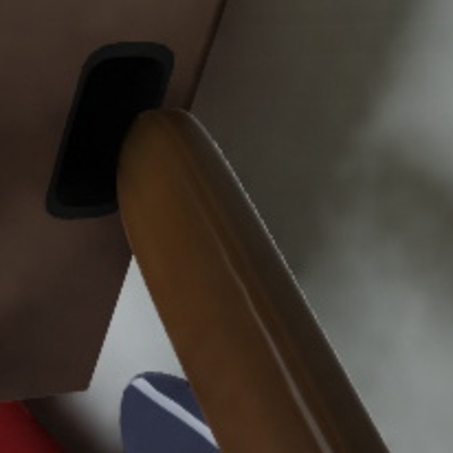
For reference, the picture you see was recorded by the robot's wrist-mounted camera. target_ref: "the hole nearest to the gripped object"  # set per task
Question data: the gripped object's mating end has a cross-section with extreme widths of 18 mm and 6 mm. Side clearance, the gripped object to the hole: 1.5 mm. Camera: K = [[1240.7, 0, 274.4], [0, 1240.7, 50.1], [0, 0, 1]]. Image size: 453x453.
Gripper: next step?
Swing the gripped object's tail end 2° to the right and 3° nearer to the camera, pivoting on its leading end. Move the gripped object 3 mm to the left and 1 mm nearer to the camera. Then slide it straight in.
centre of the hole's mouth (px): (108,134)
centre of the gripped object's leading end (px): (141,133)
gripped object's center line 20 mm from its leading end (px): (207,268)
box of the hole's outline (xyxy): [54, 56, 163, 207]
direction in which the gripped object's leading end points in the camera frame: [-0.40, -0.63, 0.67]
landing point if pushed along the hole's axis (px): (138,127)
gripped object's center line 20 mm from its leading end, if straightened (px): (210,258)
